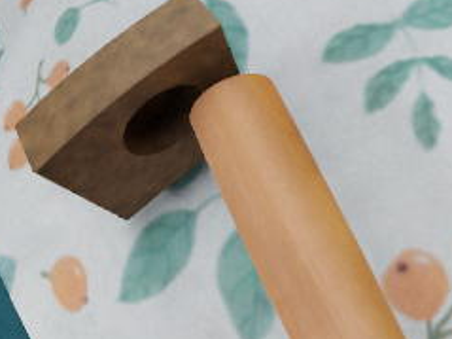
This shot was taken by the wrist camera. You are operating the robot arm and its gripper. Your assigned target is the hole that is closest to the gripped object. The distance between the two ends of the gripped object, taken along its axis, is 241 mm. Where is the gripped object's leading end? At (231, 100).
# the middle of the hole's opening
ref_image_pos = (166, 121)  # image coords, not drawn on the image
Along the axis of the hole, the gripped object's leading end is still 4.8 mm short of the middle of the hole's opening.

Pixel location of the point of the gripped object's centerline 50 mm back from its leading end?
(302, 247)
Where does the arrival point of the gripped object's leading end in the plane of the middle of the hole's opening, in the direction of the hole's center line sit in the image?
(223, 90)
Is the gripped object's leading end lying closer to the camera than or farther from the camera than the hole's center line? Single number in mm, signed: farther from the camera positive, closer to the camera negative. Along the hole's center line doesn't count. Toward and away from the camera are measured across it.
+5.0
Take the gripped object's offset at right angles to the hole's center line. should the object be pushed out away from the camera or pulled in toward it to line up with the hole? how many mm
pulled in toward the camera, 5.0 mm
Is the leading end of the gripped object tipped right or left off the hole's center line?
right
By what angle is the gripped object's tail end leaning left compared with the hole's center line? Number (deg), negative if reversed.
+10
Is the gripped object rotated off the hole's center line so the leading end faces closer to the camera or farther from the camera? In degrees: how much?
closer, 1°
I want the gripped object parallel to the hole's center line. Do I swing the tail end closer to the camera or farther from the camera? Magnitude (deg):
closer, 1°
